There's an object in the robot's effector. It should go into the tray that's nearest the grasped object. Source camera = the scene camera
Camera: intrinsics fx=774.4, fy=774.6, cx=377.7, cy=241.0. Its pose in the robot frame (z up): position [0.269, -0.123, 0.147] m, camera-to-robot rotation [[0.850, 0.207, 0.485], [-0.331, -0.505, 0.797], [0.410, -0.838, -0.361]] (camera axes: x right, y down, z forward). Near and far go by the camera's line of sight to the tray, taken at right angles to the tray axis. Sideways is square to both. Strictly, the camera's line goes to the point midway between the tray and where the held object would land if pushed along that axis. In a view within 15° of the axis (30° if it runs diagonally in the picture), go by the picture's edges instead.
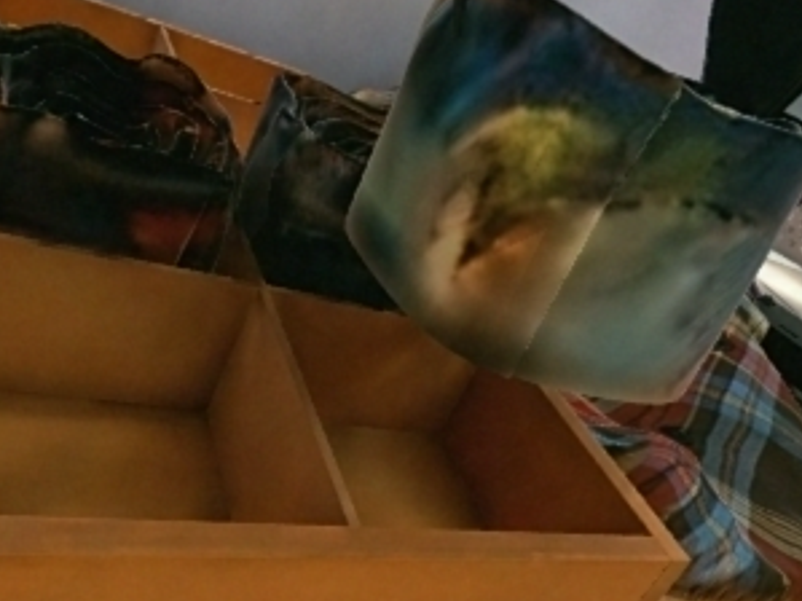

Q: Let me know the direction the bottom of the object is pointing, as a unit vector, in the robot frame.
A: [0.02, -0.06, -1.00]
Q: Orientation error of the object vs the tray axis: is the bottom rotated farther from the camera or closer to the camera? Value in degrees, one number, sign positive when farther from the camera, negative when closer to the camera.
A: -1.8
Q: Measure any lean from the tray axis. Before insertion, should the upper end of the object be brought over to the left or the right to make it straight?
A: right
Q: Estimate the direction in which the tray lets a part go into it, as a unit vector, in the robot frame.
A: [0.00, 0.00, -1.00]
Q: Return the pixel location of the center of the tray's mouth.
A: (448, 405)
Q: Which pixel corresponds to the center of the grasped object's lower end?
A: (507, 297)
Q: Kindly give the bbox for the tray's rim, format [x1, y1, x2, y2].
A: [267, 289, 653, 539]
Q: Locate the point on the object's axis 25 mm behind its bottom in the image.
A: (554, 205)
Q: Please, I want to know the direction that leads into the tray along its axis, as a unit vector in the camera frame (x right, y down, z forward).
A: [-0.41, 0.84, 0.36]
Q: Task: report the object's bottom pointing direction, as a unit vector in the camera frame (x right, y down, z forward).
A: [-0.38, 0.87, 0.32]
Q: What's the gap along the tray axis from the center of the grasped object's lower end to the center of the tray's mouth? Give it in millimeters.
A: 33.6 mm
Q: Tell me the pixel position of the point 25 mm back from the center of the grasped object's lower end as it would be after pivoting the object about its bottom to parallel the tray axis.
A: (559, 208)
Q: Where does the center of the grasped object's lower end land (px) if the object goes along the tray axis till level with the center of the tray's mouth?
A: (446, 403)
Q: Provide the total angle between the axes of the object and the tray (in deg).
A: 3.4
